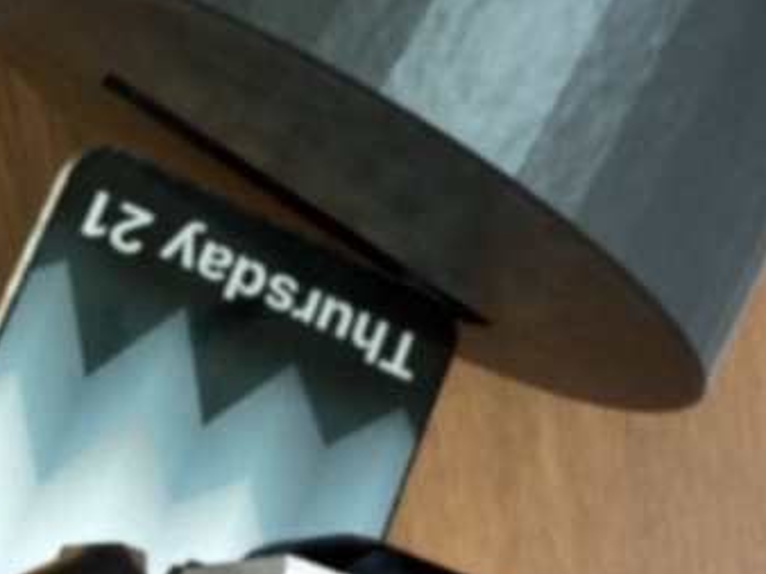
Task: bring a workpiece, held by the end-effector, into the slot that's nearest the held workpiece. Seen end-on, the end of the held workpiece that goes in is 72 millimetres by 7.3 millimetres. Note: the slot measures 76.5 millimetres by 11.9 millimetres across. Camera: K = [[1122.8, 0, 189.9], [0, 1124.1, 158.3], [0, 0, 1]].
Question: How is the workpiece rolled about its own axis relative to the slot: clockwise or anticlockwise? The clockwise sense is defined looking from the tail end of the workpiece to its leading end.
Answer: clockwise
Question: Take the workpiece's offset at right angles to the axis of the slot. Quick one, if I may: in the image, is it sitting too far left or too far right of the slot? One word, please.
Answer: left
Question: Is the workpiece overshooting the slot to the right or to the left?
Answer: left
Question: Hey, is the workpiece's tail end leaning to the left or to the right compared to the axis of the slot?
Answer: right
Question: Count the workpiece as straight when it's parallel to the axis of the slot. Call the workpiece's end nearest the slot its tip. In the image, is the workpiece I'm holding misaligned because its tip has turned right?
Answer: No
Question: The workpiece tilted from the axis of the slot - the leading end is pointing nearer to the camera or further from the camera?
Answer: nearer
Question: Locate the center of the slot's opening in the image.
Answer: (297, 204)
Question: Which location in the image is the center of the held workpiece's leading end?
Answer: (281, 222)
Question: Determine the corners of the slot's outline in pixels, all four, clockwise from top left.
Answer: (109, 71), (497, 326), (465, 323), (100, 84)
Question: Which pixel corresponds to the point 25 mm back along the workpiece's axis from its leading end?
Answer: (221, 365)
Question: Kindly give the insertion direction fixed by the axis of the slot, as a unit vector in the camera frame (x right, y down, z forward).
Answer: [0.52, -0.83, 0.20]
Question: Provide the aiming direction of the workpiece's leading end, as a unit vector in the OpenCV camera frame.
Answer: [0.39, -0.90, 0.19]
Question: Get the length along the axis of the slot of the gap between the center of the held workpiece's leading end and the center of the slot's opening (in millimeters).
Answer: 4.7
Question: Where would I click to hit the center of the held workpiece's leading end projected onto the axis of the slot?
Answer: (283, 228)
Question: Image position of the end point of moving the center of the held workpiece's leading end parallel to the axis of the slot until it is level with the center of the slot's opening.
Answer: (295, 198)
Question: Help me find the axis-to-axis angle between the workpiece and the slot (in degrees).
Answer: 8
